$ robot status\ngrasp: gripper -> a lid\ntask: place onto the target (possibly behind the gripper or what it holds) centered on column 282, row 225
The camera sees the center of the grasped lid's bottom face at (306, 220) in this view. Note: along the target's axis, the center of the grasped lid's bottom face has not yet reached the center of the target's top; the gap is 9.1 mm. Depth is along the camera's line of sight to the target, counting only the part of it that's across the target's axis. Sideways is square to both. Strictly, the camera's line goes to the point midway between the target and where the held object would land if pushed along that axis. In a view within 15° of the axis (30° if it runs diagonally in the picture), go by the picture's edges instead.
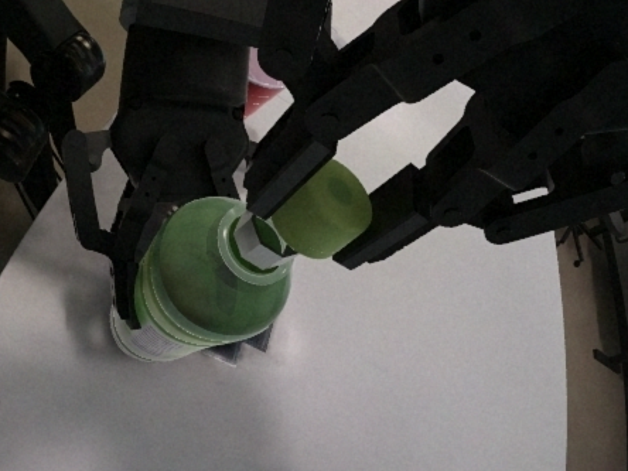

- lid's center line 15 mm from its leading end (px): (334, 196)
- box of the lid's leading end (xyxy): [269, 183, 339, 259]
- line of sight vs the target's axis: 38°
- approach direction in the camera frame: [-0.63, 0.42, 0.65]
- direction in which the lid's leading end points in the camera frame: [-0.66, 0.54, 0.52]
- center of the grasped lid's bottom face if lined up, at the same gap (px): (295, 215)
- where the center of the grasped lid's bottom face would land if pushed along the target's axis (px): (291, 229)
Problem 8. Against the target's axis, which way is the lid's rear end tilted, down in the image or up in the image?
up
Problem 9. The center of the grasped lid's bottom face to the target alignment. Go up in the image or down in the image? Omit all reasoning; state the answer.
up
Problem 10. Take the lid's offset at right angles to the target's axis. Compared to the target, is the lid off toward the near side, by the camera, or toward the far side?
Toward the far side, 2.3 mm.
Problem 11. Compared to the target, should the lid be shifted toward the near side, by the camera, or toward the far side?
Toward the near side, 2.3 mm.
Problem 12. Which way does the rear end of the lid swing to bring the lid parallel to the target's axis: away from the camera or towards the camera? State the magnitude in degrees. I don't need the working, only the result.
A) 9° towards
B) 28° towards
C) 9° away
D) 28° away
A
